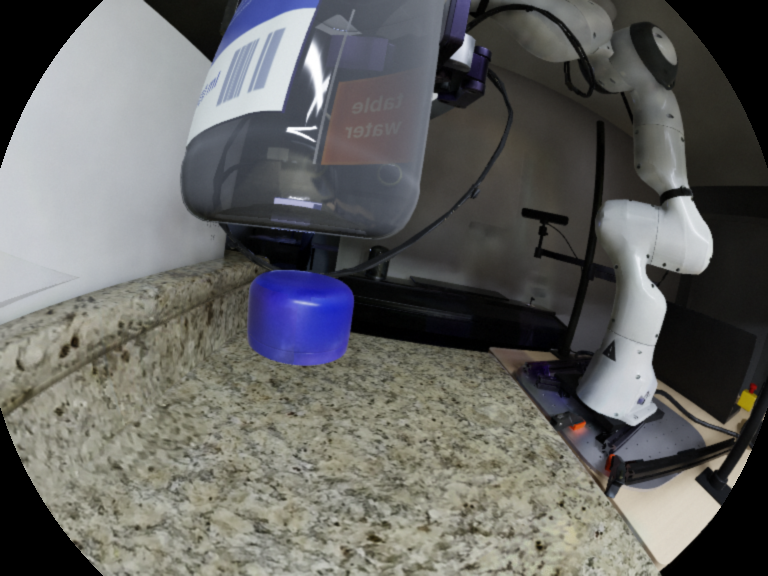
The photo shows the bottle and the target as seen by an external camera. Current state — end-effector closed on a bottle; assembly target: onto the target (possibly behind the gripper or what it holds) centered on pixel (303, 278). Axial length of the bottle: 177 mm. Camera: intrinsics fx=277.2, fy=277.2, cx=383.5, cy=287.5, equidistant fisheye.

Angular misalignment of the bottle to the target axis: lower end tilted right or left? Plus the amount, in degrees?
1° right

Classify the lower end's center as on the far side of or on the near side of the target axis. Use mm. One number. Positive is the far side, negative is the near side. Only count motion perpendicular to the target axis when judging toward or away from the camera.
2.3

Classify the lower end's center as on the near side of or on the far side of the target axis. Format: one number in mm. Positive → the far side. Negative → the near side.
2.3

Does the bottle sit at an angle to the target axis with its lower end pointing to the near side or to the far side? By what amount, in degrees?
1° to the near side
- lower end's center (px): [290, 228]
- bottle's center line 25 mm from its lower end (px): [304, 143]
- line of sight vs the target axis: 78°
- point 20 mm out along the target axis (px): [314, 207]
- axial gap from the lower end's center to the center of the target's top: 13.2 mm
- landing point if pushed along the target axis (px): [284, 274]
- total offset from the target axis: 6.2 mm
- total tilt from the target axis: 2°
